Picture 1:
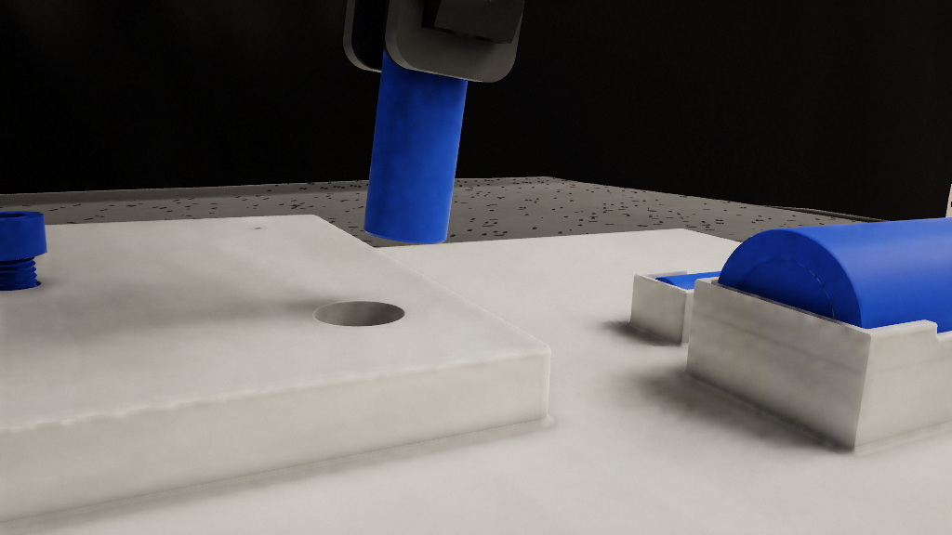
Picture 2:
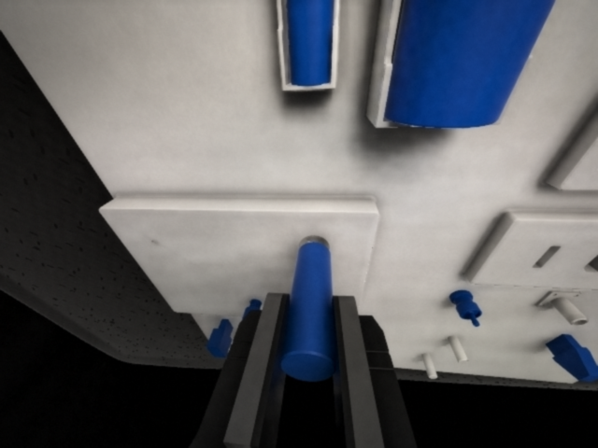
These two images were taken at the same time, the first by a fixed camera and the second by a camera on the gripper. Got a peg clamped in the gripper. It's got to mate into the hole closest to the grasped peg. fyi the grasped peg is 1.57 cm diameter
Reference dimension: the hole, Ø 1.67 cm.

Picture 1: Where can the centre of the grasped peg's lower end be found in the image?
(404, 236)
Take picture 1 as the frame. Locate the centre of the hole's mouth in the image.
(359, 312)
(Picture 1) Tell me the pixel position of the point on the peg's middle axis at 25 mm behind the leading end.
(421, 102)
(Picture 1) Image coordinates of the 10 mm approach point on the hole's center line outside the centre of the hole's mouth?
(359, 260)
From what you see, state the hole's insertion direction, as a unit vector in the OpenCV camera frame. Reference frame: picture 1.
[-0.03, 0.97, 0.22]
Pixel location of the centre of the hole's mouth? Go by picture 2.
(314, 247)
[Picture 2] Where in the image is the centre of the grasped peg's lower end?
(314, 255)
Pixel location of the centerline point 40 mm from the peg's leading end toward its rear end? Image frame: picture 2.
(309, 336)
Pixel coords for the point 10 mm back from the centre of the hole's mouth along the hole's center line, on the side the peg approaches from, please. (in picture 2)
(313, 260)
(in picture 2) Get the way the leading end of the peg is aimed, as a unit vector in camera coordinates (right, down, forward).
[0.10, -0.51, 0.86]
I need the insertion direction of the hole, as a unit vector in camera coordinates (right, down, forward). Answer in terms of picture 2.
[0.10, -0.61, 0.79]
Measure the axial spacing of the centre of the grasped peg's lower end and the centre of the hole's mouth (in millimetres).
14.3 mm
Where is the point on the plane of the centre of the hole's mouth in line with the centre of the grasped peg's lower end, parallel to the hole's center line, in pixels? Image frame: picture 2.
(315, 235)
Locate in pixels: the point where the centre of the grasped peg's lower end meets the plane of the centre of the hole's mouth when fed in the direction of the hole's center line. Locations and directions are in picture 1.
(403, 309)
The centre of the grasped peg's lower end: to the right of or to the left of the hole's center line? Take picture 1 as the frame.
Right
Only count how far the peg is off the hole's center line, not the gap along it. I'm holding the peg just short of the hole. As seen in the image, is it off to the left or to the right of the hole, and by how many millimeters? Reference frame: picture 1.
To the right, 8.4 mm
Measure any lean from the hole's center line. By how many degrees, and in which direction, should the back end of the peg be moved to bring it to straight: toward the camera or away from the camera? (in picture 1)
2°, toward the camera
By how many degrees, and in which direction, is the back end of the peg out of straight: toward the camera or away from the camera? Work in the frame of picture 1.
2°, away from the camera
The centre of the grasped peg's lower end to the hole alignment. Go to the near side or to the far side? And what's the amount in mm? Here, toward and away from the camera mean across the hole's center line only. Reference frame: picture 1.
Near side, 2.4 mm
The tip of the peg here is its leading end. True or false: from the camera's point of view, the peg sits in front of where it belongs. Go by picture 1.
False
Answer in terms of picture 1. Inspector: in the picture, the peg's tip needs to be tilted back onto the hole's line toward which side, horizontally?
Right
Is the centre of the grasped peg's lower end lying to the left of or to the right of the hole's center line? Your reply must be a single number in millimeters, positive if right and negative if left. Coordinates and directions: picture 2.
0.3
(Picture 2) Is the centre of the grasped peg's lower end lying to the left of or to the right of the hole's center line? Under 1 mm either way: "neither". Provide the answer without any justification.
neither
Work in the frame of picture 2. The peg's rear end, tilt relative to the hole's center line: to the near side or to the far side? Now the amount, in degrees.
Near side, 7 deg
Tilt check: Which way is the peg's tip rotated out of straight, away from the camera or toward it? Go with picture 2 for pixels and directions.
The tip is rotated 7° away from the camera.
